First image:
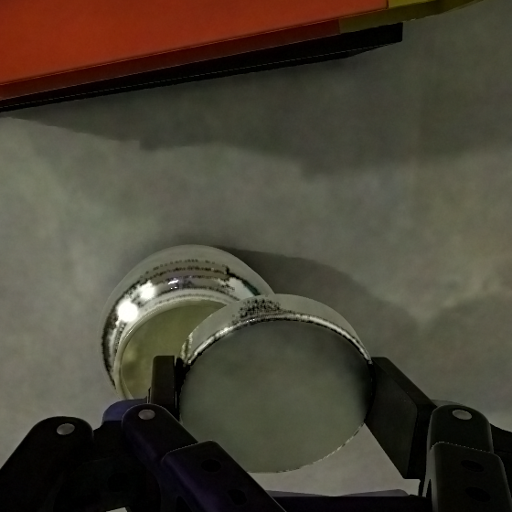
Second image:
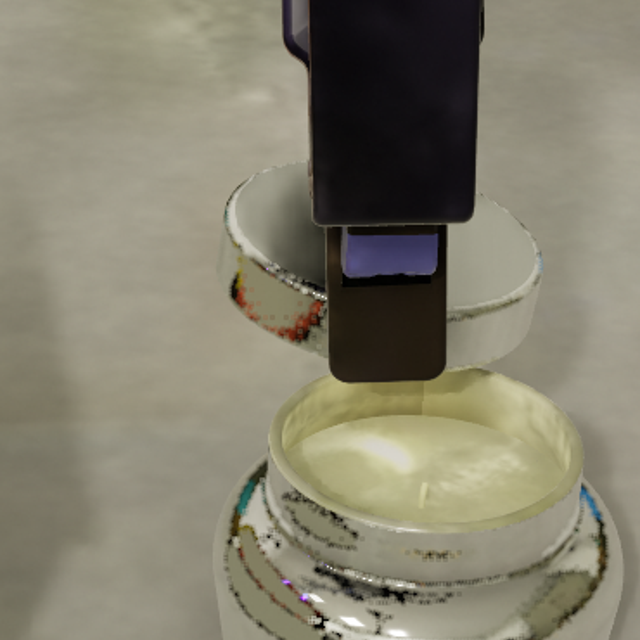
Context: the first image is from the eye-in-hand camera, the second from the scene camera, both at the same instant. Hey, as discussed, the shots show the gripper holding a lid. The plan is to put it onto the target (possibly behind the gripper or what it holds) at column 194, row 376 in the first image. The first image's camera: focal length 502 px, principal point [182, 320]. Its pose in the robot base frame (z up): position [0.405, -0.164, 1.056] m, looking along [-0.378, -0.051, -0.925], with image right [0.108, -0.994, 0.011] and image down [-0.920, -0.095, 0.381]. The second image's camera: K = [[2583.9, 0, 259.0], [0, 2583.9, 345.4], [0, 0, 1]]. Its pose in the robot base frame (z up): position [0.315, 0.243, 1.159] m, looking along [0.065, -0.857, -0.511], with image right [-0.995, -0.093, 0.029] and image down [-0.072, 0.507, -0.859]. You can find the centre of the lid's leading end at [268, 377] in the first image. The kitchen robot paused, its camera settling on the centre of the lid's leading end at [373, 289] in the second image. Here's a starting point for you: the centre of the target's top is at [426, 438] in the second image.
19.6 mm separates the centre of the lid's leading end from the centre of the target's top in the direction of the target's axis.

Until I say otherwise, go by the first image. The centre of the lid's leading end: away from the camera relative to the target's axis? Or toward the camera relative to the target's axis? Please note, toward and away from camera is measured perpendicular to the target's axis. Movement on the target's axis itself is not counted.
Toward
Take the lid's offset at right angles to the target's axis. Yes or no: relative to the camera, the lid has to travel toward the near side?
No
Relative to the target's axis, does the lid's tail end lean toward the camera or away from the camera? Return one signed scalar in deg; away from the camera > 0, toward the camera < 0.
7.4
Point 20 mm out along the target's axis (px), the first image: [196, 404]
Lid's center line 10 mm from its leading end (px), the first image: [273, 396]
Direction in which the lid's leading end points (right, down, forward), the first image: [-0.02, -0.50, 0.87]
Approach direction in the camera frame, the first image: [-0.01, -0.38, 0.92]
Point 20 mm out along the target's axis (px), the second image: [432, 350]
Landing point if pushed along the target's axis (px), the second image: [368, 373]
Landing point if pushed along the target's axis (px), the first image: [259, 352]
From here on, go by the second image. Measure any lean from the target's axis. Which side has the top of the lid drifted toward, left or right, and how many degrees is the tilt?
Right, 7.4°
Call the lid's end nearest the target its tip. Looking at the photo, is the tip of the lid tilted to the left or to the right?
To the left.
